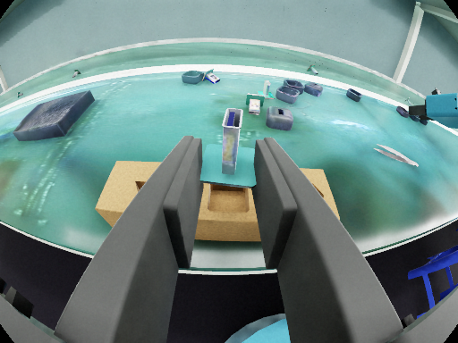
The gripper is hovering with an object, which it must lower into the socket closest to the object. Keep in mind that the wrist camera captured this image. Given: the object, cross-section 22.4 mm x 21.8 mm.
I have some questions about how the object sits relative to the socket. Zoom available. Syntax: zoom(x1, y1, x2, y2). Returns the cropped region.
zoom(110, 110, 330, 330)
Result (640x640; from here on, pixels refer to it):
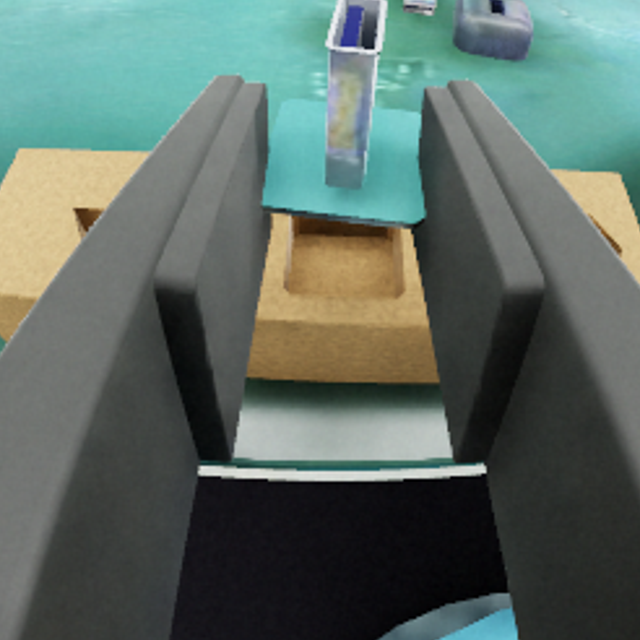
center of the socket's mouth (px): (345, 244)
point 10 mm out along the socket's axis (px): (347, 214)
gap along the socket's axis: 34.1 mm
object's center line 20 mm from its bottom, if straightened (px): (354, 49)
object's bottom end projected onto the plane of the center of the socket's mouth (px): (336, 289)
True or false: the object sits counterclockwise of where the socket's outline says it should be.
False.
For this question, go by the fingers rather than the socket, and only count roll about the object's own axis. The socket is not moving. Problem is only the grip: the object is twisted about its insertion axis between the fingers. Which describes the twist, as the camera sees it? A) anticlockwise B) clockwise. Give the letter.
B
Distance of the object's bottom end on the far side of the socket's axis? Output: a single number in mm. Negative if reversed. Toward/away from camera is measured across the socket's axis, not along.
-10.3
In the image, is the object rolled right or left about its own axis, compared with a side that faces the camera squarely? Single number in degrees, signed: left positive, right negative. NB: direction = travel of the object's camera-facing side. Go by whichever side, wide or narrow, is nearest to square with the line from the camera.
+3
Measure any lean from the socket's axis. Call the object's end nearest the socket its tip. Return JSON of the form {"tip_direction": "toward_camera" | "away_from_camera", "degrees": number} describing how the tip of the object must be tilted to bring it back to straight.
{"tip_direction": "away_from_camera", "degrees": 4}
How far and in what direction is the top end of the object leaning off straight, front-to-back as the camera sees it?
4° away from the camera
